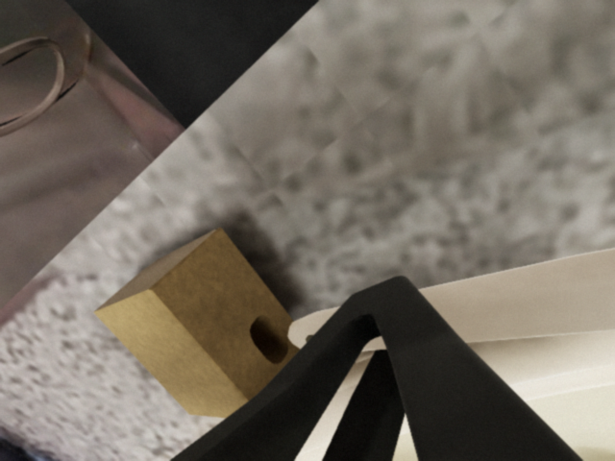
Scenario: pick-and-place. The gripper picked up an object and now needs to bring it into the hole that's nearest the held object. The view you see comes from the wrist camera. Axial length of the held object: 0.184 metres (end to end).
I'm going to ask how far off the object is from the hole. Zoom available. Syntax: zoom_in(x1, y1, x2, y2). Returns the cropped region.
zoom_in(230, 300, 330, 400)
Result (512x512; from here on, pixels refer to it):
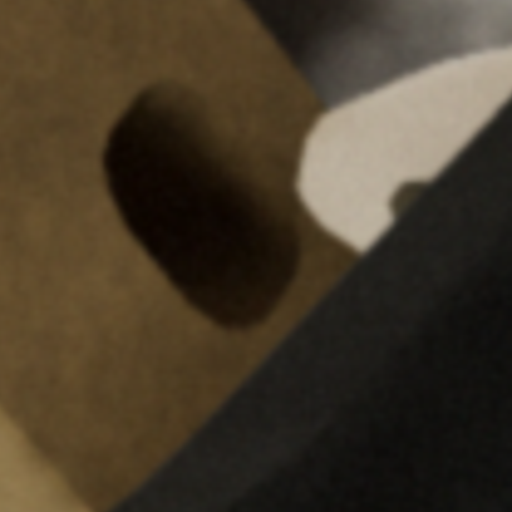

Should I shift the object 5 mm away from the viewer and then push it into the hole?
Not yet. That move goes the wrong way. Move the object 5 mm toward the viewer. Then slide it straight in.

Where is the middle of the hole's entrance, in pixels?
[205, 204]

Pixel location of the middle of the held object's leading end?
[325, 193]

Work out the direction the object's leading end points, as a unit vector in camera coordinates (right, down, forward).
[-0.70, 0.28, 0.66]

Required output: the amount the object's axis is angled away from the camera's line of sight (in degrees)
43°

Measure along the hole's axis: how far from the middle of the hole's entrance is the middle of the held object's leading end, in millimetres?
4 mm

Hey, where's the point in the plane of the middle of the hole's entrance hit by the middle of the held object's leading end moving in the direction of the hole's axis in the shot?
[273, 199]

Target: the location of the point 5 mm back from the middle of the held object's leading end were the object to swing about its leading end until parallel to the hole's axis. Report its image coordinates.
[386, 185]

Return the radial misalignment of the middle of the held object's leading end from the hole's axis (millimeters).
5 mm
